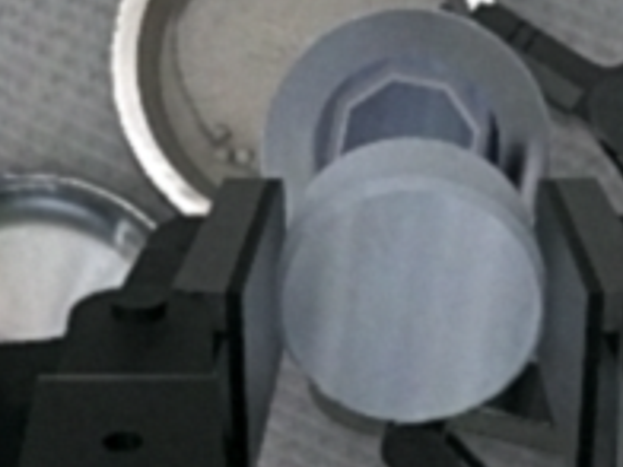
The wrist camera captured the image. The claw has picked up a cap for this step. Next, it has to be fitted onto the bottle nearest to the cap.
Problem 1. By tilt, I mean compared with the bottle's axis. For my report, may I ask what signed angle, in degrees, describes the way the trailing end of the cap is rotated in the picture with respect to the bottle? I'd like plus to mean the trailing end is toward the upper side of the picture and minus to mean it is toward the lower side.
-18°

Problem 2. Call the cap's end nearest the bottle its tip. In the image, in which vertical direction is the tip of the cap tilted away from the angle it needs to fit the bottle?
Up

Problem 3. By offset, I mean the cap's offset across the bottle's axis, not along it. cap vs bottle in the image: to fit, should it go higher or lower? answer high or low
high

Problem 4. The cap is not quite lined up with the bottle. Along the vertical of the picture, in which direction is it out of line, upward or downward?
Downward
